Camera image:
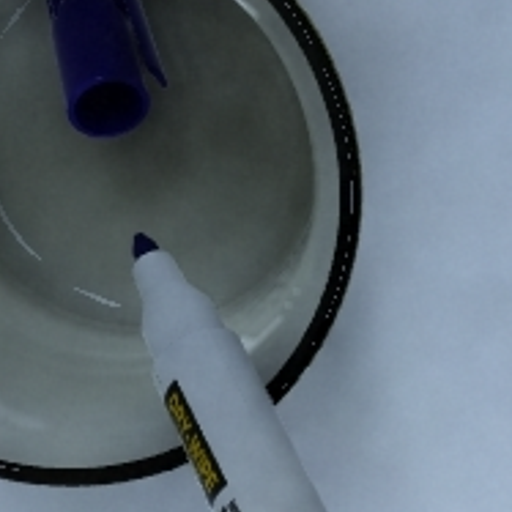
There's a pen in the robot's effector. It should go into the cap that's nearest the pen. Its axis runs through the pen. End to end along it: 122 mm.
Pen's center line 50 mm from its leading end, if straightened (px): (201, 490)
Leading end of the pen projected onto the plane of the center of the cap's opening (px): (104, 101)
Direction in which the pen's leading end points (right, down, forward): [-0.37, -0.73, 0.57]

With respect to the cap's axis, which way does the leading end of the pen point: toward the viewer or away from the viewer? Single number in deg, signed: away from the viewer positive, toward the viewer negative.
2

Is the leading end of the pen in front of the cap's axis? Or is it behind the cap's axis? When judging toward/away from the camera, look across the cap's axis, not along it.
In front
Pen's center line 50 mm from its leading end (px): (249, 469)
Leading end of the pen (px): (138, 235)

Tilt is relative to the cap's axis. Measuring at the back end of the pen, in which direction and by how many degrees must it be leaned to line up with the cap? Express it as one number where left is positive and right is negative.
+9°
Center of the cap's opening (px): (109, 108)
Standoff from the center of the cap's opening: 33.3 mm
